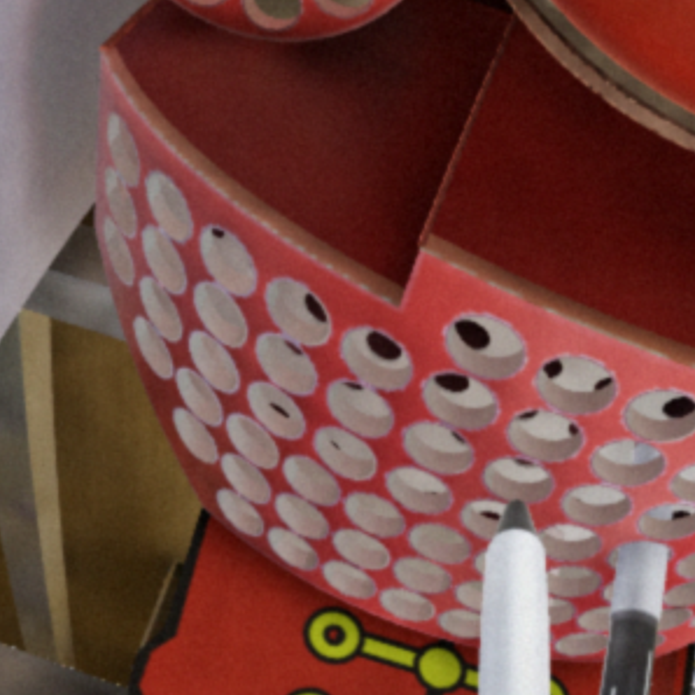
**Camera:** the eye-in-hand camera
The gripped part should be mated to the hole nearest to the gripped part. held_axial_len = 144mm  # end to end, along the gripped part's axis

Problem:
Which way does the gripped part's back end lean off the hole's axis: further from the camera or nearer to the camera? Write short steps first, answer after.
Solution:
If it were straight, the gripped part would be seen about 54° from end-on
It's seen about 40° from end-on
Its back end leans 54 - 40 = 14° nearer to the camera, so its leading end points further from the camera
=> nearer
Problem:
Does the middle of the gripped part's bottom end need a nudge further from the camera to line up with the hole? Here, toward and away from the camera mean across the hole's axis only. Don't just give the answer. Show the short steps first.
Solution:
Leading end at [516, 504], hole at [517, 480]
Gap along the axis ≈ 7.9 mm
Pushed straight in, it lands at [522, 471]
Its miss has a component of 10.2 px nearer to the camera
Scale that way ≈ 3.24 px/mm
Offset = 10.2 / 3.24 = 3.1 mm
=> yes
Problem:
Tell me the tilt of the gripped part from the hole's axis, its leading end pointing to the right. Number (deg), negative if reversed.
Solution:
-7
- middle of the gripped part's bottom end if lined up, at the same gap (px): [510, 513]
